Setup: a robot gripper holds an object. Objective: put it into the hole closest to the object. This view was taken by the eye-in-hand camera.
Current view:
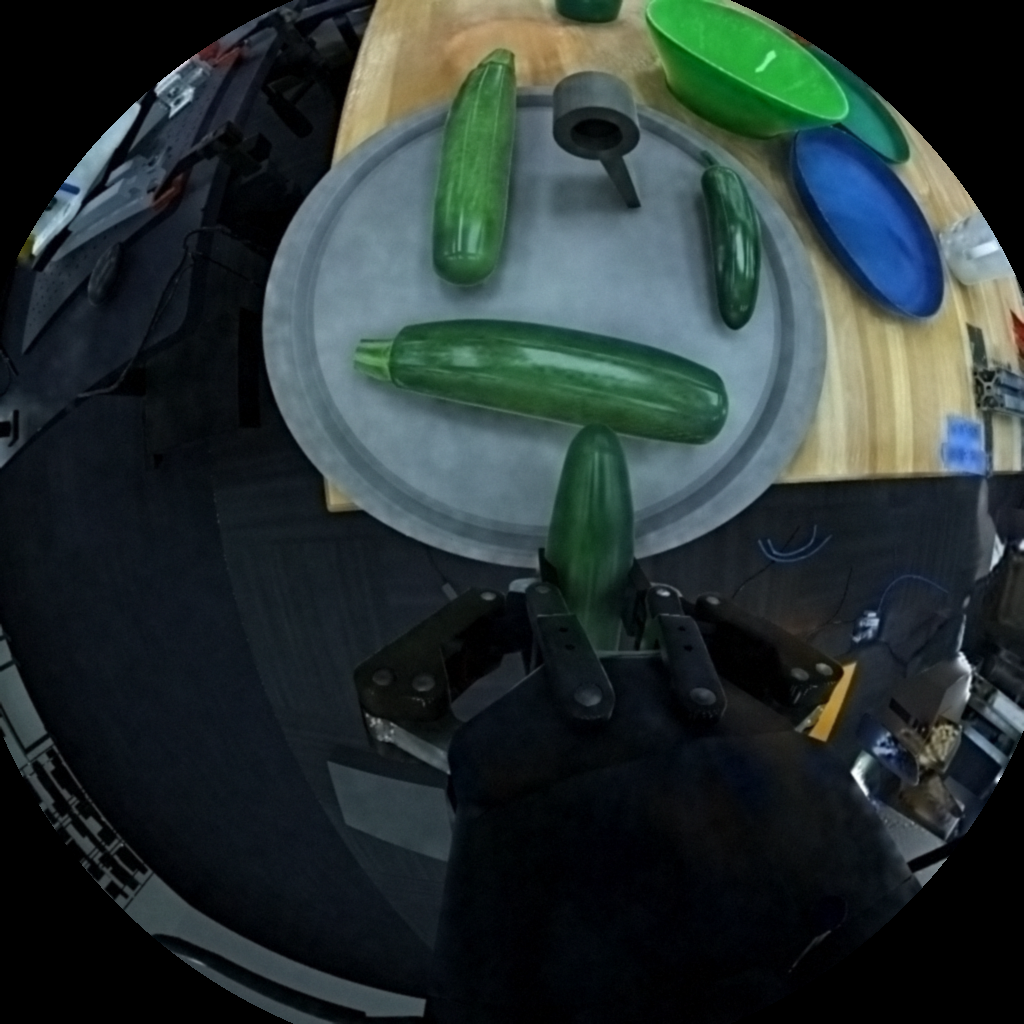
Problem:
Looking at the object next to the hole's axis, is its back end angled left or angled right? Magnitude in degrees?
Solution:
right, 1 deg
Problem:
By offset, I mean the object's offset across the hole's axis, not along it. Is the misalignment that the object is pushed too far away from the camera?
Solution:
Yes
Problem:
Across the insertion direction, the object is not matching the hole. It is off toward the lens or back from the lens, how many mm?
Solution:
Back from the lens, 10.4 mm.
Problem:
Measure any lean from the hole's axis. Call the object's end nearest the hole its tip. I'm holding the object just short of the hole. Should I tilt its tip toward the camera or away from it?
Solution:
Away from the camera.
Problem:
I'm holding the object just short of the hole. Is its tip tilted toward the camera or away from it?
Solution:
Toward the camera.
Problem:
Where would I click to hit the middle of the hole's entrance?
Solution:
x=596, y=135
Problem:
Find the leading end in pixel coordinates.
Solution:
x=597, y=422
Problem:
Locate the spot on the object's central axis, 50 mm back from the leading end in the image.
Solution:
x=591, y=543
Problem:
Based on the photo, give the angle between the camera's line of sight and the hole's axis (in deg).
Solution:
43 deg
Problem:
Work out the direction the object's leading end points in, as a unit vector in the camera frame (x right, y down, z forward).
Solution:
[0.01, -0.97, -0.25]
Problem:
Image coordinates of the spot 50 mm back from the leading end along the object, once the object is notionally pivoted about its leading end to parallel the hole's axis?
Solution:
x=588, y=546
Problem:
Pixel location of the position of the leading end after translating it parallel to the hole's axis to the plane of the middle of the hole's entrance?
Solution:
x=597, y=148
